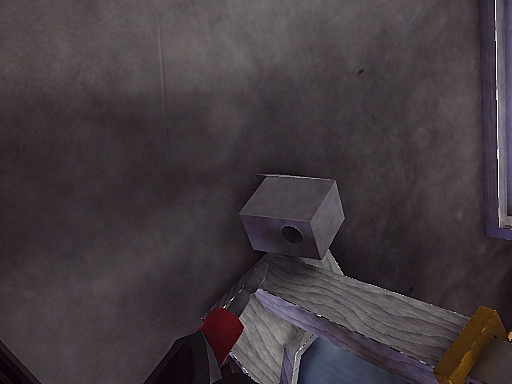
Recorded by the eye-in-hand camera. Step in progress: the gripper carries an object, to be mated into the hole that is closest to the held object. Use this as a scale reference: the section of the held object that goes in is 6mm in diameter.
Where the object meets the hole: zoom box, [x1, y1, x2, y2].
[210, 190, 320, 300]
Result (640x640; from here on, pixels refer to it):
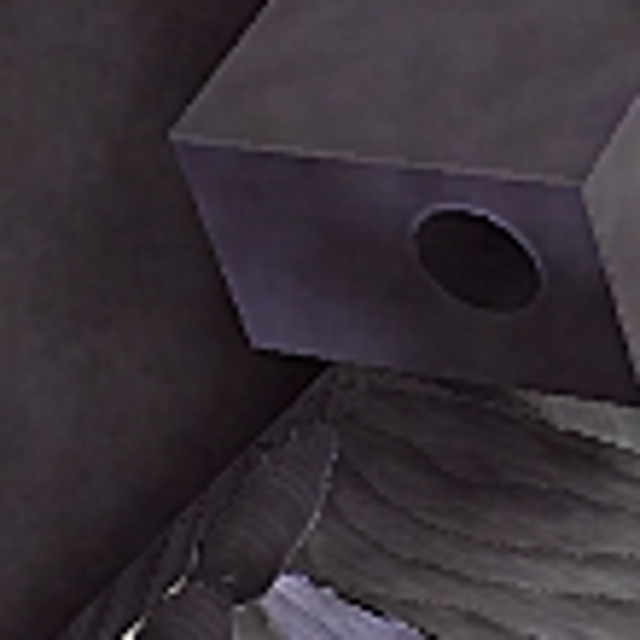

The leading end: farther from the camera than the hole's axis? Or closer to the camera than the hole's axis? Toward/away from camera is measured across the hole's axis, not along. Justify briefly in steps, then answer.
Leading end at (324, 431), hole at (476, 261)
Gap along the axis ≈ 15.0 mm
Pushed straight in, it lands at (412, 295)
Its miss has a component of 63.0 px farther from the camera
Scale that way ≈ 8.09 px/mm
Offset = 63.0 / 8.09 = 7.8 mm
Answer: farther

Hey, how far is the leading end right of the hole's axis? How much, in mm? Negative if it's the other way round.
-2.8

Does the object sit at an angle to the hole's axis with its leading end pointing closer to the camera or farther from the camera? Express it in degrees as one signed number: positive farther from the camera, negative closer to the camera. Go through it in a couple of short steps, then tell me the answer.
If it were straight, the object would be seen about 56° from end-on
It's seen about 54° from end-on
Its tail end leans 56 - 54 = 2° closer to the camera, so its leading end points farther from the camera
Answer: 2
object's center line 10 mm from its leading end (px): (260, 526)
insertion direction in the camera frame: [0.46, -0.61, 0.64]
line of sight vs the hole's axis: 52°
